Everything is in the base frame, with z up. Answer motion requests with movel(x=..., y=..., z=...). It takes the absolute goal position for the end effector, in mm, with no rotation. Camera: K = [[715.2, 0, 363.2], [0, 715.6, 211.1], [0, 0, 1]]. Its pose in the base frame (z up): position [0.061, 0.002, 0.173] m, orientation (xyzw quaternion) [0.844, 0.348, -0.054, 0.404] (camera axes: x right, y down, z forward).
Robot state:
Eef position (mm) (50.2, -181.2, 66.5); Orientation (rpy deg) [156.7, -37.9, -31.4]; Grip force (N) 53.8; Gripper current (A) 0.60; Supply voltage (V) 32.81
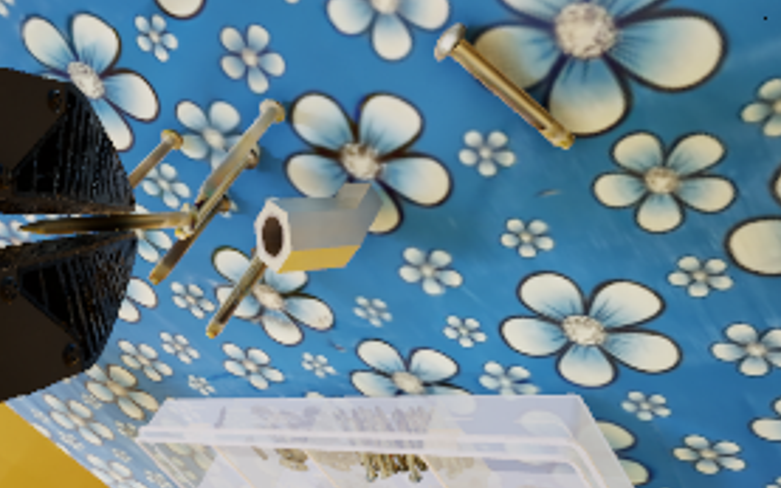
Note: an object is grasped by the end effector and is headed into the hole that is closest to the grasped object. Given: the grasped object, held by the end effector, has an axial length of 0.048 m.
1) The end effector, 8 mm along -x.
movel(x=42.2, y=-181.2, z=66.5)
